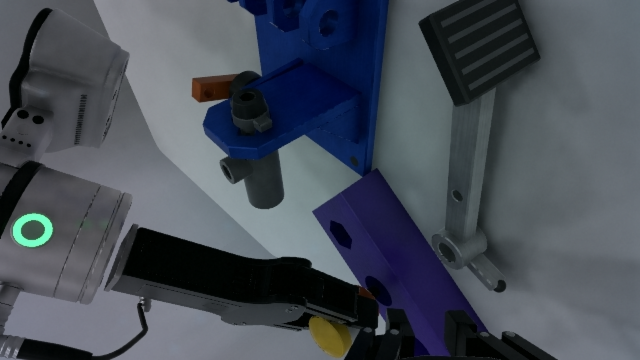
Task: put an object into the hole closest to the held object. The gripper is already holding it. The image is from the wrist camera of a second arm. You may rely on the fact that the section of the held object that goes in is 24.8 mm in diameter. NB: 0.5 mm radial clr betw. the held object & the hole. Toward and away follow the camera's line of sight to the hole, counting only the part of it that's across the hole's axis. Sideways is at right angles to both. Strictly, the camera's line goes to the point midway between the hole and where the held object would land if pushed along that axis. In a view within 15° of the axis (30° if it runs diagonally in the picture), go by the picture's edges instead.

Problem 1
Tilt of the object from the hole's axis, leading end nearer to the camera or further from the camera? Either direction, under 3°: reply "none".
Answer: Further
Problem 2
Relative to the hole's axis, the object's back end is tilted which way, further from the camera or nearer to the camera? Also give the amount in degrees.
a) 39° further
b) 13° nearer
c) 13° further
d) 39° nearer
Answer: b
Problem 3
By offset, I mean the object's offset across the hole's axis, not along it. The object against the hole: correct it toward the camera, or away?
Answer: away
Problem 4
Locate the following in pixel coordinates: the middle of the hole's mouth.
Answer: [378, 291]
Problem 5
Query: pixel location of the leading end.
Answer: [375, 290]
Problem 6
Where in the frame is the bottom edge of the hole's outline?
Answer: [390, 305]
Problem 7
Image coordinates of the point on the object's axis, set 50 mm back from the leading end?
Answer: [327, 335]
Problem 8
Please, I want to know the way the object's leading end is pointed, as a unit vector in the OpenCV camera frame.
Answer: [0.67, -0.38, 0.64]
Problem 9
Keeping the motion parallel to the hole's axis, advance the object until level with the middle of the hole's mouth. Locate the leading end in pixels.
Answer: [381, 285]
